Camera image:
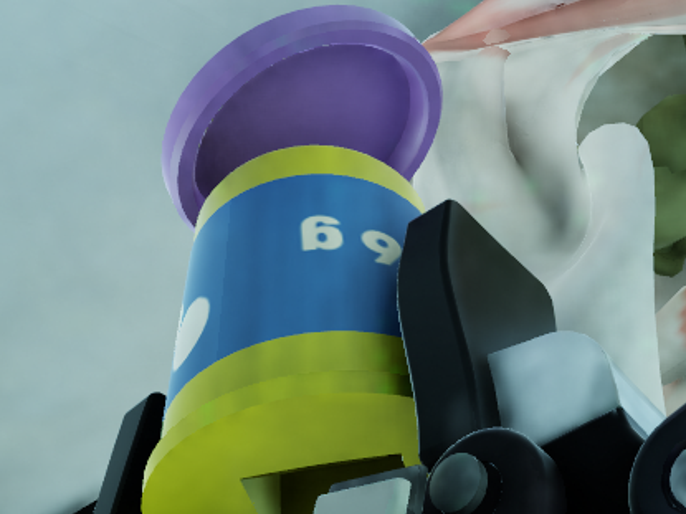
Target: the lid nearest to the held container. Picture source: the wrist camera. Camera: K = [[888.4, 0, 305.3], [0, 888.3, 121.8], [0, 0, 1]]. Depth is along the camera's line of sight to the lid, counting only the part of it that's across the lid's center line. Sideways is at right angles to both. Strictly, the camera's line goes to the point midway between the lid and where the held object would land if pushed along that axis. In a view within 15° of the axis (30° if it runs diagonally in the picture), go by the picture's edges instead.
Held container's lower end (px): (311, 232)
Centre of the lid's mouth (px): (315, 151)
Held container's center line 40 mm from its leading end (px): (322, 456)
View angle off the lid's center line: 48°
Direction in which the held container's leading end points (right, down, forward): [-0.03, -0.61, 0.79]
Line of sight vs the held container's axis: 45°
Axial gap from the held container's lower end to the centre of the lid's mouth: 13.2 mm
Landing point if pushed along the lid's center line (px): (282, 178)
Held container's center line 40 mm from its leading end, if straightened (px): (428, 446)

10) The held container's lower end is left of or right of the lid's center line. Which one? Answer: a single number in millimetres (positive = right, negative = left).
-7.2

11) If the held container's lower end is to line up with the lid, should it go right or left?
Right

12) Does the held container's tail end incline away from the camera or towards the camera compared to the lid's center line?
Towards

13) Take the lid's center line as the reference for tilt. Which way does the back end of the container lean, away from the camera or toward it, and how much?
Toward the camera, 12 degrees.

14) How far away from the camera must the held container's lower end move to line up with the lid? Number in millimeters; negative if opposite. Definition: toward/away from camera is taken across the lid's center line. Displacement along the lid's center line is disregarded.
-1.9

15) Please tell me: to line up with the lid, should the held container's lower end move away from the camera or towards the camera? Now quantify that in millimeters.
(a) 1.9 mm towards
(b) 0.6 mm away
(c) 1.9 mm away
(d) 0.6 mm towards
a

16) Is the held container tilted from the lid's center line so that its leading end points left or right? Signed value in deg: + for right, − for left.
+18
